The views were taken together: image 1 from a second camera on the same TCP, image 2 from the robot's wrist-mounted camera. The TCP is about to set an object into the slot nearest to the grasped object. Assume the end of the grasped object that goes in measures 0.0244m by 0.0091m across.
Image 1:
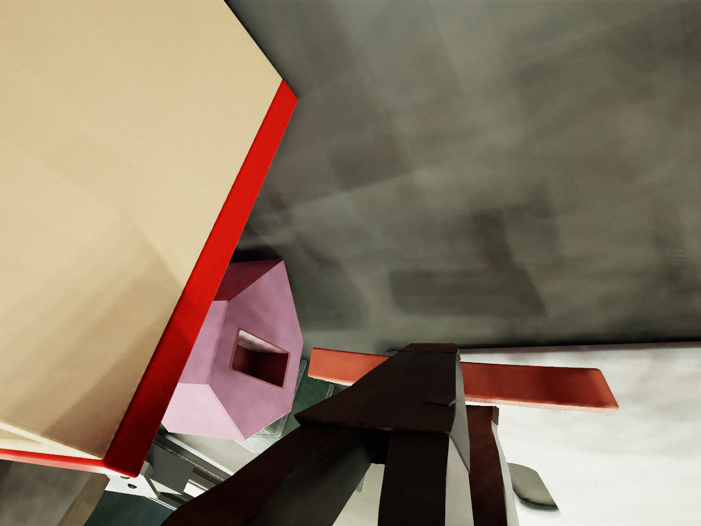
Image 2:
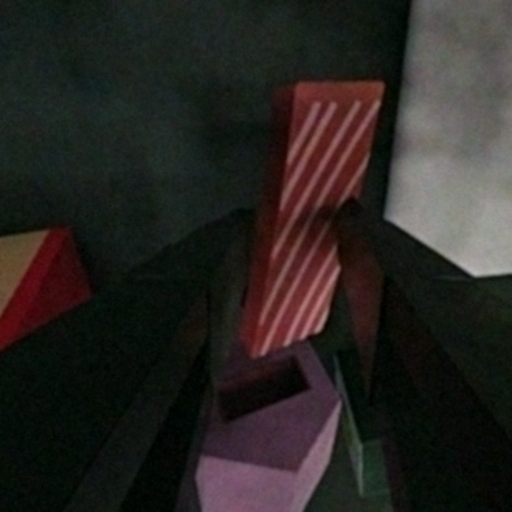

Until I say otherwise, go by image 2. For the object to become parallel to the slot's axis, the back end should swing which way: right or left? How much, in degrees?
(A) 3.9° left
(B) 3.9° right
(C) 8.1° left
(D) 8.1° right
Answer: A
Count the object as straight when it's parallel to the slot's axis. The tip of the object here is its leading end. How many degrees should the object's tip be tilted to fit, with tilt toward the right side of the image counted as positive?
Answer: 3.9°
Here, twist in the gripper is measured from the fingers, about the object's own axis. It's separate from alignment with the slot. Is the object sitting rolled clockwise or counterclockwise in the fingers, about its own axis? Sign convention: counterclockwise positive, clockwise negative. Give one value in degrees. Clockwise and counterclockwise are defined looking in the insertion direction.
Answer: +32.7
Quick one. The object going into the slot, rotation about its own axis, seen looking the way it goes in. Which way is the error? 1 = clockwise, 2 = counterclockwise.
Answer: 2
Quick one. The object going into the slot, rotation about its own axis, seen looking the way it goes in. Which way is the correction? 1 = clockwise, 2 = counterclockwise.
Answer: 1
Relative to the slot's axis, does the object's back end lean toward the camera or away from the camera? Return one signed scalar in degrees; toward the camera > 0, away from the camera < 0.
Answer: +0.8
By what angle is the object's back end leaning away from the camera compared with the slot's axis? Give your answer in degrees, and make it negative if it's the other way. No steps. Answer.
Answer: -0.8
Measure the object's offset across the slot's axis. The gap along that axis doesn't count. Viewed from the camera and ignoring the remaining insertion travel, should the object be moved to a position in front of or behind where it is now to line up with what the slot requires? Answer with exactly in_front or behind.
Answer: in_front
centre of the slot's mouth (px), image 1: (262, 360)
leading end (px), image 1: (327, 367)
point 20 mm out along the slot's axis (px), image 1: (314, 361)
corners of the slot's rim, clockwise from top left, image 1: (240, 329), (288, 353), (282, 387), (231, 368)
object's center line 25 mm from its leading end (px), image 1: (402, 374)
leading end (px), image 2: (281, 333)
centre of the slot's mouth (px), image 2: (262, 386)
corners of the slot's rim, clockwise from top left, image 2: (216, 383), (293, 356), (309, 388), (226, 421)
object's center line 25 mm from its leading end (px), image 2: (294, 269)
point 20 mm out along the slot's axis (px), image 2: (266, 341)
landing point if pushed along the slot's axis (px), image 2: (276, 382)
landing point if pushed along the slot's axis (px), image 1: (270, 365)
